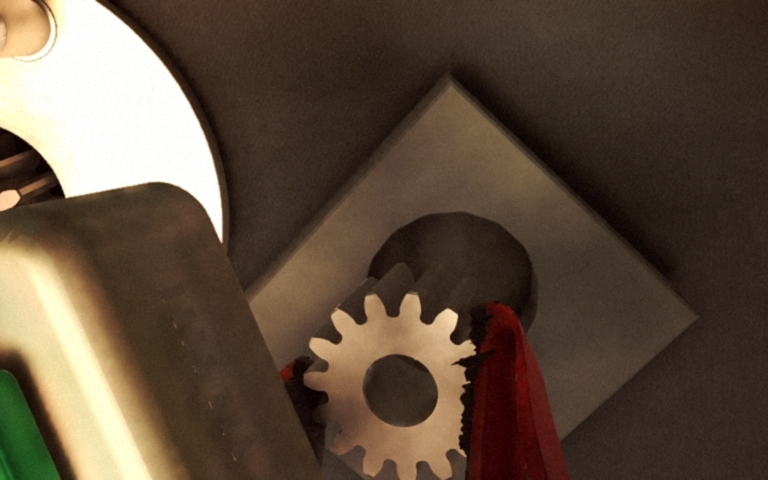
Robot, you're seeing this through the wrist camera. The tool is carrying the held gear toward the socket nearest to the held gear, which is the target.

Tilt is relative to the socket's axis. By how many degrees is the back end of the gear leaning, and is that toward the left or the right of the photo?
12°, toward the left.
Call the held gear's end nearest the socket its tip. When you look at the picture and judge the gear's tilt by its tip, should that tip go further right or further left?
The tip should go further left.
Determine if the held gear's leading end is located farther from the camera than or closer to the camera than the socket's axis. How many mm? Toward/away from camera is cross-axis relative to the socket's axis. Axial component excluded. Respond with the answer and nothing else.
Farther, 6 mm
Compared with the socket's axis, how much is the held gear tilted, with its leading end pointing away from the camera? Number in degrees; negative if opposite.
4
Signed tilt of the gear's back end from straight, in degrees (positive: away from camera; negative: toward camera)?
-4°
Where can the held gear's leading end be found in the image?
[425, 348]
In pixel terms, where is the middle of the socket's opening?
[451, 295]
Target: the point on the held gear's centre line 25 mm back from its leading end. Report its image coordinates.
[400, 390]
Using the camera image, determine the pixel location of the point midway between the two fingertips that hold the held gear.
[408, 352]
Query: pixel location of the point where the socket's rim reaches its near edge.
[446, 211]
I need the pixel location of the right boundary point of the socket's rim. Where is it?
[539, 291]
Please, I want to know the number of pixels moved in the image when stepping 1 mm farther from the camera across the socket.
3.7
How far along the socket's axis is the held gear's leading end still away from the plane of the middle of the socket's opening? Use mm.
19 mm
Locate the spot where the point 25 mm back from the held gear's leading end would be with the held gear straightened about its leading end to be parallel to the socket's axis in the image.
[426, 397]
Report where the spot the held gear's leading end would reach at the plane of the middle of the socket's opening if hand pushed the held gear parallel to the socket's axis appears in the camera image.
[425, 319]
